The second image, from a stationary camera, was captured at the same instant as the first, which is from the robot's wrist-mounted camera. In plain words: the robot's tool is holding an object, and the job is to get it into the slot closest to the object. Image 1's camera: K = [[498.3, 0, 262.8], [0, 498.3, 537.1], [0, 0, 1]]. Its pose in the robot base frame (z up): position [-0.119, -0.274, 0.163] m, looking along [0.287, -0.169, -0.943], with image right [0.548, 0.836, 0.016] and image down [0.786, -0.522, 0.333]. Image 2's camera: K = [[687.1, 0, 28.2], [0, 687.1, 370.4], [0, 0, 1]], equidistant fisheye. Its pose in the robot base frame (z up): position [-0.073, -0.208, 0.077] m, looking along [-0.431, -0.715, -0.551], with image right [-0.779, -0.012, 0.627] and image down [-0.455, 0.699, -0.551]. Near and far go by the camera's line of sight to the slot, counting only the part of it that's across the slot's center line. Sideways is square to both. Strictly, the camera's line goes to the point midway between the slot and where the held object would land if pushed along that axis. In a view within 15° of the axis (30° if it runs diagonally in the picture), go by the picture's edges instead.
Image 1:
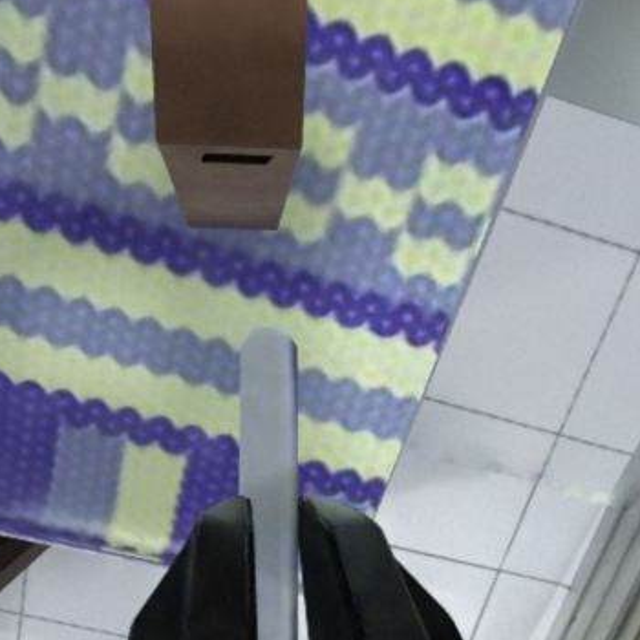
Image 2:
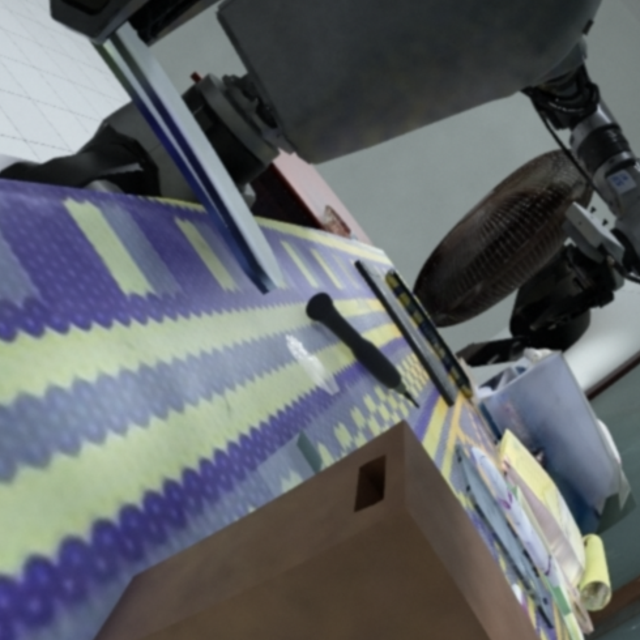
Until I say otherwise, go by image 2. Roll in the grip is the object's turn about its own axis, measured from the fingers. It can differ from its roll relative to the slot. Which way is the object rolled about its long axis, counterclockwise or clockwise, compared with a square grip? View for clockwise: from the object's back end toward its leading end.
Counterclockwise
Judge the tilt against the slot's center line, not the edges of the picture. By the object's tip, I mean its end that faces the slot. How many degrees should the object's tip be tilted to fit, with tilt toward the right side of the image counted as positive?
9°
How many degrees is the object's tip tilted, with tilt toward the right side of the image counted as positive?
-9°
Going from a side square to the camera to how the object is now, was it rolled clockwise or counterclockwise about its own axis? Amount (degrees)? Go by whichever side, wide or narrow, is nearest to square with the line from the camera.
12° clockwise
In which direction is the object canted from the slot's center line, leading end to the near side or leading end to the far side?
Far side
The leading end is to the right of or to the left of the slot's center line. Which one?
Right
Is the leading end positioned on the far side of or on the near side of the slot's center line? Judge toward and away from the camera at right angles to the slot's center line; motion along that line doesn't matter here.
Near side
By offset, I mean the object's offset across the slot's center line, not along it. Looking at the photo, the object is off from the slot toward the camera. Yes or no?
Yes
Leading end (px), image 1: (269, 327)
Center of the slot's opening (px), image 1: (236, 159)
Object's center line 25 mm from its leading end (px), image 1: (268, 459)
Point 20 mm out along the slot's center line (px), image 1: (236, 279)
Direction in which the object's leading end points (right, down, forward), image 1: [0.00, -0.99, -0.17]
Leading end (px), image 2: (273, 286)
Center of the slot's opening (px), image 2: (370, 482)
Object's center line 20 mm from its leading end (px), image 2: (181, 134)
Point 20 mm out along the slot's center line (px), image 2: (283, 364)
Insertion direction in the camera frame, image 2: [0.64, 0.77, -0.05]
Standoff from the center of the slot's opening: 2.91 cm
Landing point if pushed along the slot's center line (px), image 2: (415, 478)
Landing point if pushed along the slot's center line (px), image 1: (272, 144)
